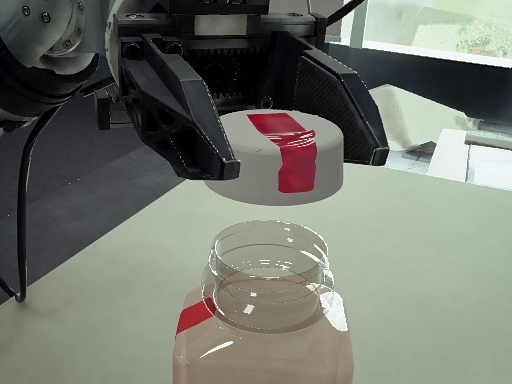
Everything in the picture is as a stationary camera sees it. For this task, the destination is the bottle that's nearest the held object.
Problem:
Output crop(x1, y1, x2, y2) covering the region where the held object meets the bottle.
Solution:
crop(190, 10, 480, 300)
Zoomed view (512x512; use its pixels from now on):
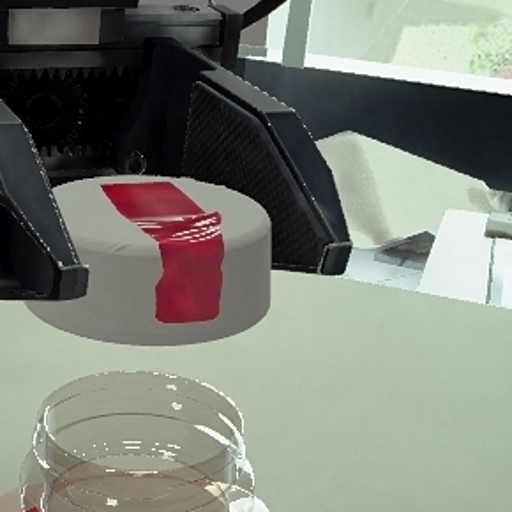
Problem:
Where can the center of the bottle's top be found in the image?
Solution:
[140, 416]
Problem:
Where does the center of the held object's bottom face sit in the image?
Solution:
[145, 293]
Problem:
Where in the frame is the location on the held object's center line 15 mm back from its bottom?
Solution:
[149, 205]
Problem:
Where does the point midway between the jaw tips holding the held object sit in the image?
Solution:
[197, 268]
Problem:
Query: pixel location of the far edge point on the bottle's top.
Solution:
[142, 368]
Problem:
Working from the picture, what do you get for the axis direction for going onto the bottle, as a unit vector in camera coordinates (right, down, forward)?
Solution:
[-0.04, 0.91, 0.42]
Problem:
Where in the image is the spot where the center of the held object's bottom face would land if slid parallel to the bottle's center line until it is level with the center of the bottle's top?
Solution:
[139, 411]
